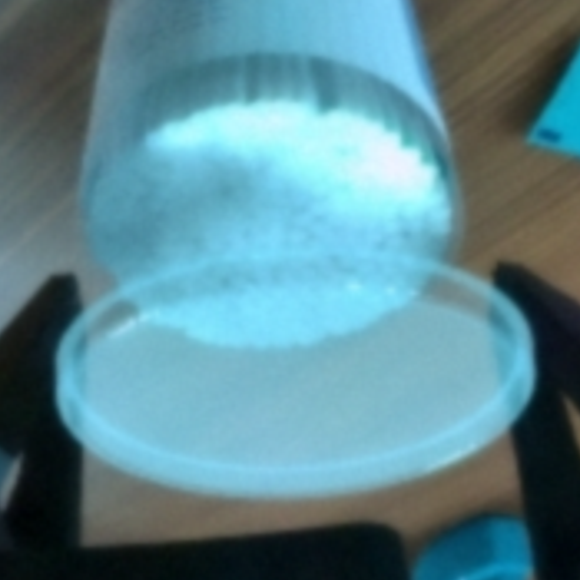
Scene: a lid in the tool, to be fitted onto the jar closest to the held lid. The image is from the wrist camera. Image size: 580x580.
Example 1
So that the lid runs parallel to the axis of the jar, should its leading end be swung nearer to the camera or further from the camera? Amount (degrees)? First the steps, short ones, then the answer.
Leading end at (295, 382)
10 mm back along its center line: (298, 435)
If it were straight, that would be at (299, 431)
The difference has a component of 3.3 px further from the camera
At about 3.06 px/mm, that's 3.3 / 3.06 = 1.1 mm
Its rear end leans asin(1.1 / 10) = 6° that way, so its leading end points nearer to the camera
Answer: 6 deg further

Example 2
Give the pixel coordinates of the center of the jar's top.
(270, 243)

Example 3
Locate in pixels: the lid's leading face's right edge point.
(528, 364)

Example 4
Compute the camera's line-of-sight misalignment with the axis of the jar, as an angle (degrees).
48

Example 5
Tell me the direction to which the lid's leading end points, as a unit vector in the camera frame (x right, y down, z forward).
[-0.07, -0.71, 0.70]

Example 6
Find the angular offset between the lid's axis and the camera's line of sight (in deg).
62

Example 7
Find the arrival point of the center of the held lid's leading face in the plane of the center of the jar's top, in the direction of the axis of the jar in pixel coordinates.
(286, 243)
